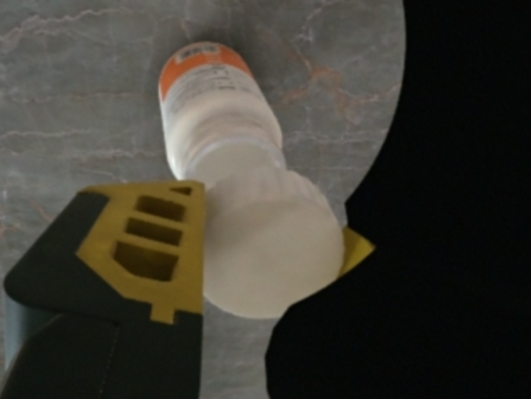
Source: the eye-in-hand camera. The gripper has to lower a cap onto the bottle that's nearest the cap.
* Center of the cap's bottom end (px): [261, 232]
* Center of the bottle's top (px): [236, 183]
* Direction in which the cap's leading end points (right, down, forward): [-0.08, -0.50, 0.86]
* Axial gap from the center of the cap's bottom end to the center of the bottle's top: 2.7 cm
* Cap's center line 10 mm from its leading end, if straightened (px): [269, 255]

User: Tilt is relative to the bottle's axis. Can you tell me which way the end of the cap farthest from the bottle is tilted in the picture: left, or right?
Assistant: Left

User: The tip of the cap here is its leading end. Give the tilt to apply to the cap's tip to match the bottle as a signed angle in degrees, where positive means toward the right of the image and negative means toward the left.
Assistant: -3°

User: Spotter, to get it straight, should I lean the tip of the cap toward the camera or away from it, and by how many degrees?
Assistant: Toward the camera, 10°

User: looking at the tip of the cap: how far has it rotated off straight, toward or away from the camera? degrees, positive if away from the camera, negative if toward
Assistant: +10°
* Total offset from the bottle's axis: 0.3 cm
